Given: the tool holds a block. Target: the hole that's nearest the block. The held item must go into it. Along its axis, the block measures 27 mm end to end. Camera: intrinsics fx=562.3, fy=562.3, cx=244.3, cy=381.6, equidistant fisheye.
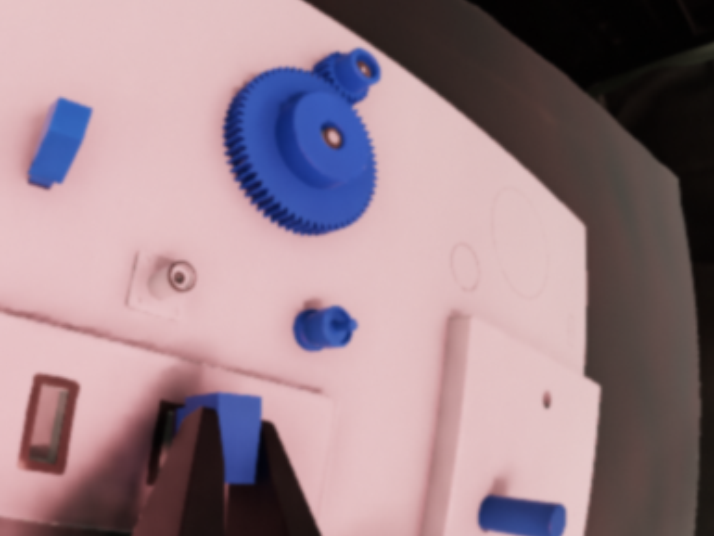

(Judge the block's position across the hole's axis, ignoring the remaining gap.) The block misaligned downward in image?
No
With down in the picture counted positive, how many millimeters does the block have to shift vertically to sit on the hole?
2 mm
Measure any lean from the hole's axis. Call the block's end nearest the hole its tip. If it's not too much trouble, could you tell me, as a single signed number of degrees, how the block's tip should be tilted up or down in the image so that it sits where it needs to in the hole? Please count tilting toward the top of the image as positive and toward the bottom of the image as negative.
+5.1°
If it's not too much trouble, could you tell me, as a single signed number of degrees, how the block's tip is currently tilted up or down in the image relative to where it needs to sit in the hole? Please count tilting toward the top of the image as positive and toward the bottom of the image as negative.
-5.1°
